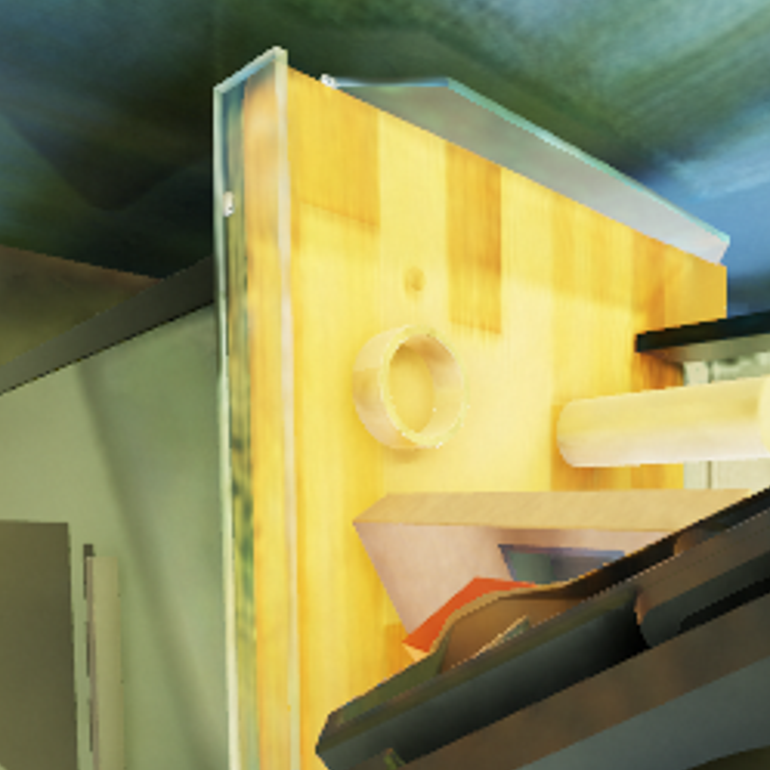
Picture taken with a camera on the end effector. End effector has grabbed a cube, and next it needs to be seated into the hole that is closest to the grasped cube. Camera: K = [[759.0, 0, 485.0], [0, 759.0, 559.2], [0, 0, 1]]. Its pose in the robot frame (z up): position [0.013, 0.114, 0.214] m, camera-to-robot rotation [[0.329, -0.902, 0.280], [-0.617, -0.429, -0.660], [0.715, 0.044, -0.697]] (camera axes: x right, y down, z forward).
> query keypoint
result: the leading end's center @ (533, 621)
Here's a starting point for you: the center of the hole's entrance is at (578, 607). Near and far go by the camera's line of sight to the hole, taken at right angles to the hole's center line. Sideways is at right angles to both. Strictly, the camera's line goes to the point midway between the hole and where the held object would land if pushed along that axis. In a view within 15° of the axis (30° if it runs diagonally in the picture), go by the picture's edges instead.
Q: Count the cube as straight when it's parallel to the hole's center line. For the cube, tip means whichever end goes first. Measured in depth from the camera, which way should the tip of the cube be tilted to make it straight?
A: Away from the camera

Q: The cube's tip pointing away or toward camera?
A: toward

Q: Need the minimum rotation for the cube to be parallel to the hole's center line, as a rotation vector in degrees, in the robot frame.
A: [7, 12, -7]

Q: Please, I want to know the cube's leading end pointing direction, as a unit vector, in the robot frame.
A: [0.88, -0.40, 0.24]

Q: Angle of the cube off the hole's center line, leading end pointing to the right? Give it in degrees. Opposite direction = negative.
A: 4

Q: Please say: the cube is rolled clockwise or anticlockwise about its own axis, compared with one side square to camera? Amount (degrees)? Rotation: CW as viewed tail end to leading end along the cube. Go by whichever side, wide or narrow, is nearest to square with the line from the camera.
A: Clockwise, 26°

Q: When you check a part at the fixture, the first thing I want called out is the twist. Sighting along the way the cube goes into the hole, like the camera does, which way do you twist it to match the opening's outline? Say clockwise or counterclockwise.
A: clockwise

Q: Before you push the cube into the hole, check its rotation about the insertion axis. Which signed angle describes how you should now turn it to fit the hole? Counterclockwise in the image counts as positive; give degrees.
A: -11°

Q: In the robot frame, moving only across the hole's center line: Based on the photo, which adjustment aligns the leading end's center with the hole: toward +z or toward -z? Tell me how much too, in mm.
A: +z, 6 mm

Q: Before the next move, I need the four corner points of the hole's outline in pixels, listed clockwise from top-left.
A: (507, 551), (618, 558), (653, 666), (546, 647)

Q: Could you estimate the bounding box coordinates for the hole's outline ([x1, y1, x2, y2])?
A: [507, 551, 653, 666]

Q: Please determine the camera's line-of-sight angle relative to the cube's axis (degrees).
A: 70°

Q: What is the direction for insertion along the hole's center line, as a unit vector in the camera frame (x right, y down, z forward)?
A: [0.60, -0.55, 0.58]

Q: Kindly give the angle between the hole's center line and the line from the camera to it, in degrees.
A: 52°

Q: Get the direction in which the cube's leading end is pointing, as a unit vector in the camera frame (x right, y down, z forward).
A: [0.71, -0.61, 0.34]

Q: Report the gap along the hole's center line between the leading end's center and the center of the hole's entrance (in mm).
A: 11 mm

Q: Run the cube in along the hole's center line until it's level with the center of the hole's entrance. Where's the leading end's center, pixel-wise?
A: (557, 596)
